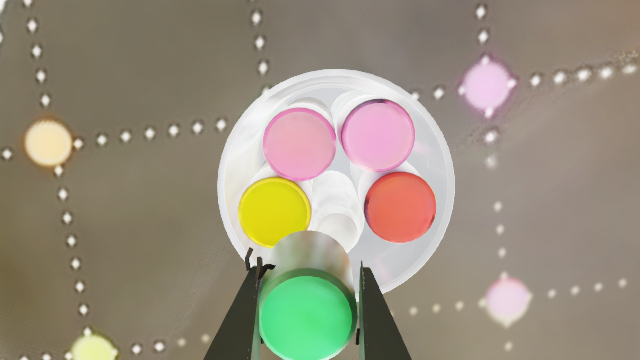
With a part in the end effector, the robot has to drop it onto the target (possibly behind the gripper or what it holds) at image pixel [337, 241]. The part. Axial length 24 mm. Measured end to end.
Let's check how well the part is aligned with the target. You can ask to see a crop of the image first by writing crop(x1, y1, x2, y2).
crop(230, 170, 420, 360)
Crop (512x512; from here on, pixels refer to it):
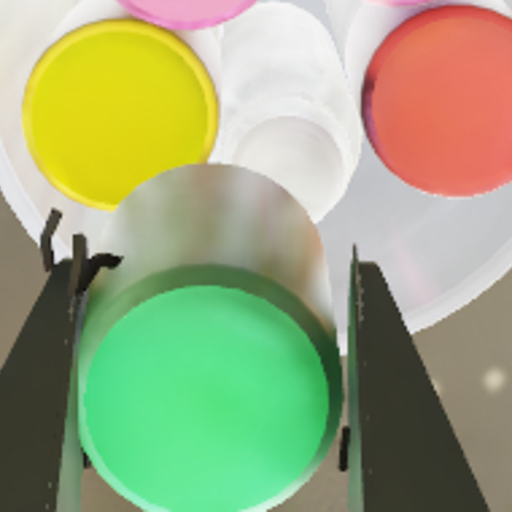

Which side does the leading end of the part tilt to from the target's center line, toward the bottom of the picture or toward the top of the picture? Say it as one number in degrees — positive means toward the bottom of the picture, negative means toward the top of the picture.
-3

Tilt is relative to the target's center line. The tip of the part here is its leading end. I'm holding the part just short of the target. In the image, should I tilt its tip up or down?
Down

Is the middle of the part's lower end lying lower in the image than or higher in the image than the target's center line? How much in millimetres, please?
2 mm higher

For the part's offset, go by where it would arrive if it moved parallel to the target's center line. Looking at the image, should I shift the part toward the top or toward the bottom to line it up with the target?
Shift it toward the bottom of the image.
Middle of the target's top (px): (290, 192)
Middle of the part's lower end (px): (210, 274)
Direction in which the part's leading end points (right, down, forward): [-0.01, -0.20, 0.98]
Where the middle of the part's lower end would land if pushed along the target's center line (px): (213, 169)
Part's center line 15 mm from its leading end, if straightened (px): (208, 338)
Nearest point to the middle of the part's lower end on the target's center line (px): (306, 302)
